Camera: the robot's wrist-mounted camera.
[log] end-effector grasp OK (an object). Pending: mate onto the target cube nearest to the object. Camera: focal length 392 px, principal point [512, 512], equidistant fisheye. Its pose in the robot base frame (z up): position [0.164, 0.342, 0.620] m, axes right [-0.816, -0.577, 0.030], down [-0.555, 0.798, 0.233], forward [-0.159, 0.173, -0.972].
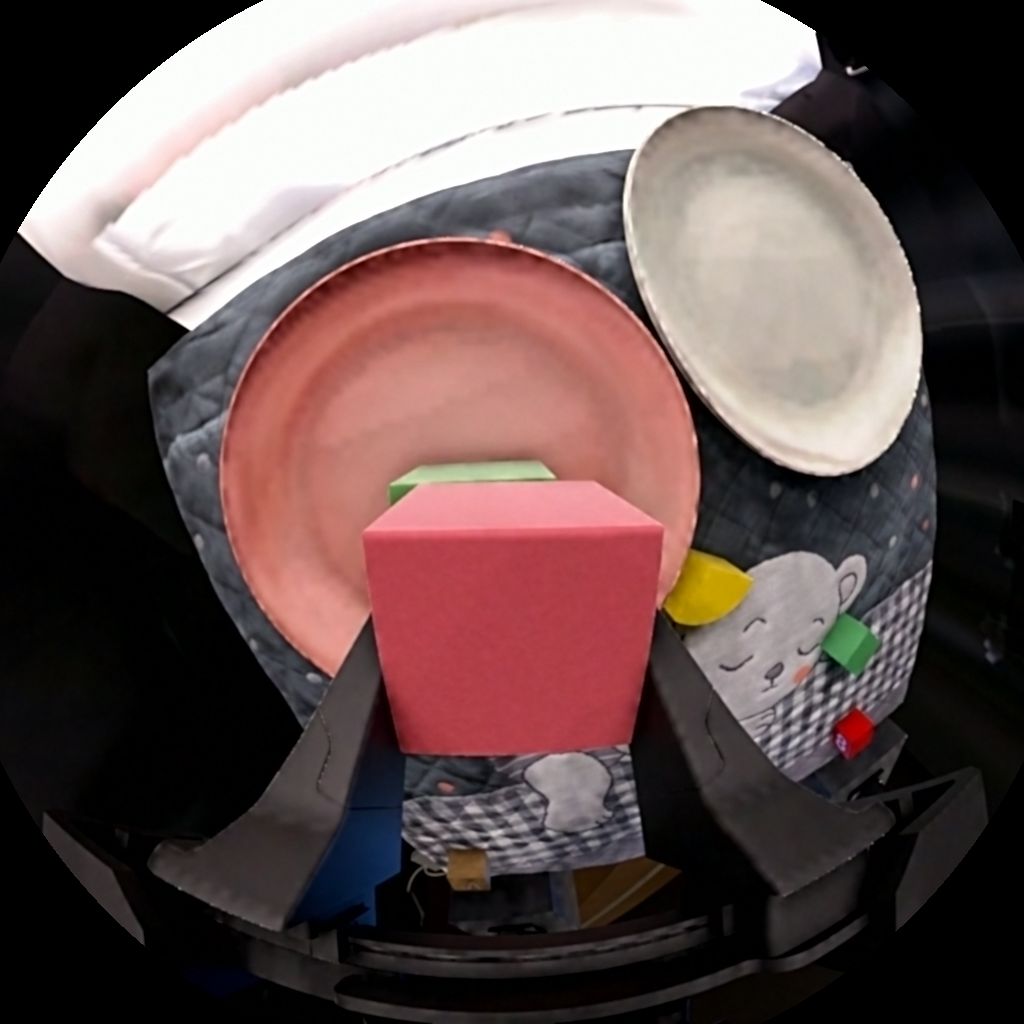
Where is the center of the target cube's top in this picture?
[475, 563]

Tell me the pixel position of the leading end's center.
[508, 565]

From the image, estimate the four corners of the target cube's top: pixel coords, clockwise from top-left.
[385, 484], [558, 476], [558, 630], [405, 635]

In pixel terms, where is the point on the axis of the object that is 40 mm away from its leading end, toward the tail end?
[514, 636]

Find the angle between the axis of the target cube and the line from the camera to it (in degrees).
21 degrees

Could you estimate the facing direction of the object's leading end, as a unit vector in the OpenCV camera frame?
[-0.04, -0.23, 0.97]

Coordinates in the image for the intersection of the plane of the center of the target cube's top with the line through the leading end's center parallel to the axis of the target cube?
[508, 562]

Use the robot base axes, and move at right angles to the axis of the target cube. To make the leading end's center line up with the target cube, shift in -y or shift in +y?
+y

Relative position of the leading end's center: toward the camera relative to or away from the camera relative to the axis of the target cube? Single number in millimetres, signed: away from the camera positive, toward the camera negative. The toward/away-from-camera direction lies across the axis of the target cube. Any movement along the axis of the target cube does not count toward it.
-0.9

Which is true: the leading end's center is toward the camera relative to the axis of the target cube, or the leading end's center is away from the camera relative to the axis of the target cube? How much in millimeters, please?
toward, 0.9 mm

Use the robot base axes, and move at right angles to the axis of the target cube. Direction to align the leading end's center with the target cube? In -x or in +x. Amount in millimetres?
+x, 7.8 mm

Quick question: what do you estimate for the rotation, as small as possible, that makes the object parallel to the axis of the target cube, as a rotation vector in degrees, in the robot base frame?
[-1, 0, 0]

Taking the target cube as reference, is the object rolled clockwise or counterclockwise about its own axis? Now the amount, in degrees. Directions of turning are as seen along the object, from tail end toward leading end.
clockwise, 1 degree

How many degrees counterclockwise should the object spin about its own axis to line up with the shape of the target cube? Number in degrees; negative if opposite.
1

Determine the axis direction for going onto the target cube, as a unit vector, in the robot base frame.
[0.00, 0.00, -1.00]

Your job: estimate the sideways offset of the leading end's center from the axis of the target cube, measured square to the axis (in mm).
9.8 mm
